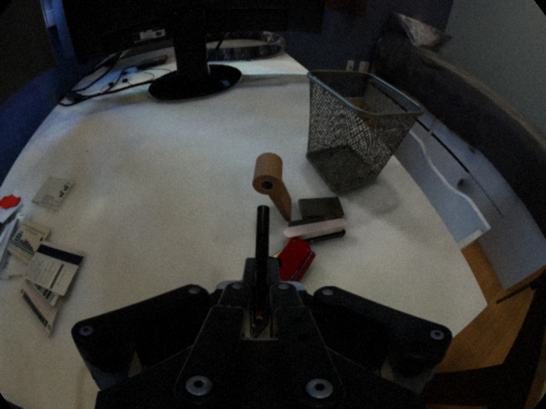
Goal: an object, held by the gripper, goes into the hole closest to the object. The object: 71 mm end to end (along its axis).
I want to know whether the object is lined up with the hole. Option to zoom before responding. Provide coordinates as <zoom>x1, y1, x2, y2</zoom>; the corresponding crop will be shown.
<zoom>200, 140, 330, 270</zoom>
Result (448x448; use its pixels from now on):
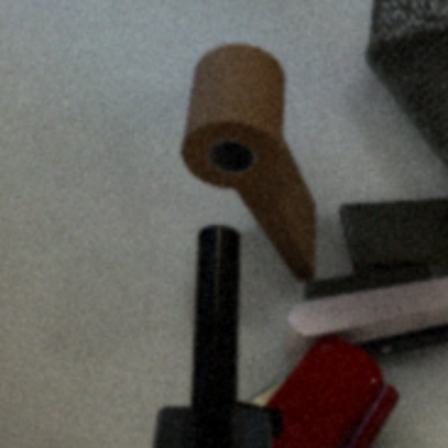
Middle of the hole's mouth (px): x=231, y=157
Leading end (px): x=219, y=233
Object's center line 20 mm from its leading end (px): x=216, y=326
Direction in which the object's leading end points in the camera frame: [0.01, -0.90, 0.44]
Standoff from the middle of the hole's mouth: 27.4 mm
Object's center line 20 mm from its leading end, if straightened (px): x=210, y=317
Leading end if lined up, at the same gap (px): x=222, y=252
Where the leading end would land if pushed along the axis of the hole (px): x=229, y=137
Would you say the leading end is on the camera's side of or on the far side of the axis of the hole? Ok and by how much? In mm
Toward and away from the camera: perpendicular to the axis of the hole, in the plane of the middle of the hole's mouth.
6.4 mm to the camera's side
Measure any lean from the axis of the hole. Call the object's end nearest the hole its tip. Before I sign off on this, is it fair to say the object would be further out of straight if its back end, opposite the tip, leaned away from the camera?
Yes
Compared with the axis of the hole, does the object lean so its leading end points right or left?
Left
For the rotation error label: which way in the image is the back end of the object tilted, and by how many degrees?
Right, 4°
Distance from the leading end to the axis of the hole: 6.5 mm
